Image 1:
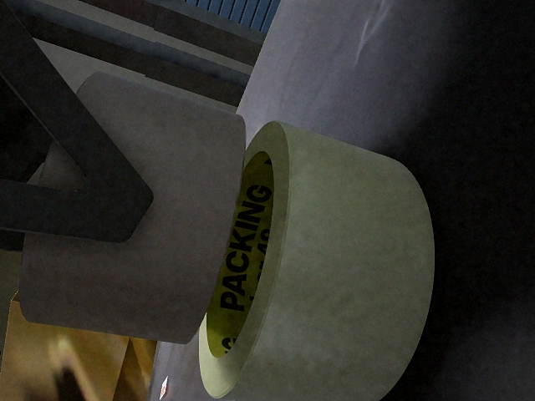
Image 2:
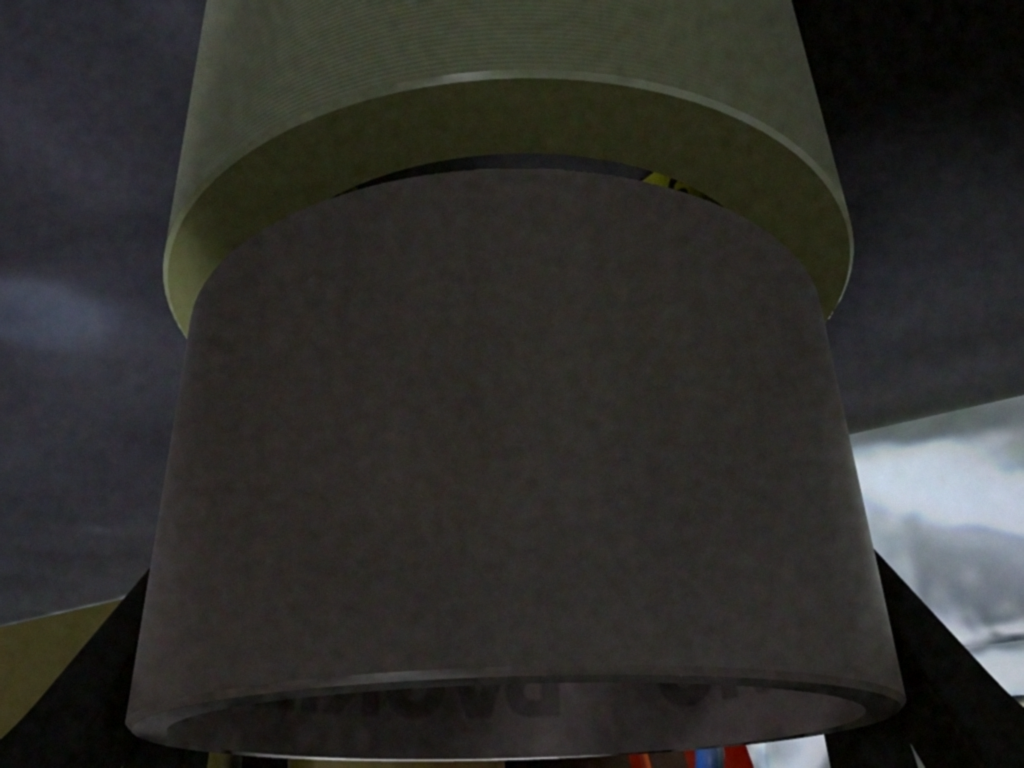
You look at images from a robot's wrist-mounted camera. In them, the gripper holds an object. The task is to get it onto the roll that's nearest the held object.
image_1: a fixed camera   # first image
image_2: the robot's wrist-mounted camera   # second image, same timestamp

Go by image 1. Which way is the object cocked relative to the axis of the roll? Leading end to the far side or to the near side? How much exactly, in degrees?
near side, 1°
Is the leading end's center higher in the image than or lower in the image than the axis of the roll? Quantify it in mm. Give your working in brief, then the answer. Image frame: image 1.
Leading end at (210, 225), roll at (234, 249)
Gap along the axis ≈ 10.8 mm
Pushed straight on, it lands at (237, 232)
Its miss has a component of 17.3 px toward the top of the picture
Scale that way ≈ 2.65 px/mm
Offset = 17.3 / 2.65 = 6.5 mm
=> higher, 6.5 mm
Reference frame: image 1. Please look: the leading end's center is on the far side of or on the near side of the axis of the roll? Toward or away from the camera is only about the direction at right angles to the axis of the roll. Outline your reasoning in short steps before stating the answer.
Image 1: leading end at (210, 225), roll at (234, 249)
Image 2: leading end at (507, 366), roll at (511, 325)
Let g be the gap along the axis, d the offset away from image 1's camera, and s the offset downward in image 1
s ≈ -6.5 mm
In image 1 it looks 10.9 mm out along the axis: 0.97 g + 0.23 d + 0.01 s = 10.9
In image 2 it looks -0.8 mm across the axis (right is positive): -0.98 d - 0.17 s = -0.8
Solving: g = 10.8 mm, d = 1.9 mm
=> far side
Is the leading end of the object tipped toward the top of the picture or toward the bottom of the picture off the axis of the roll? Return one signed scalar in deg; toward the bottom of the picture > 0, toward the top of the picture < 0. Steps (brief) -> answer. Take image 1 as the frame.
Leading end at (210, 225)
20 mm back along its center line: (156, 213)
If it were straight, that would be at (156, 213)
The difference has a component of 0.1 px toward the bottom of the picture
At about 2.78 px/mm, that's 0.1 / 2.78 = 0.0 mm
Its back end leans asin(0.0 / 20) = 0° that way
=> 0
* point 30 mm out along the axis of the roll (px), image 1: (154, 231)
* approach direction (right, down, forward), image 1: [0.93, 0.25, 0.28]
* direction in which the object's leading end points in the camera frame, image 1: [0.93, 0.24, 0.27]
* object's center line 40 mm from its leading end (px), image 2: (515, 661)
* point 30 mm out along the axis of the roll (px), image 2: (520, 513)
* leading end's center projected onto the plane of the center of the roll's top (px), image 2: (504, 301)
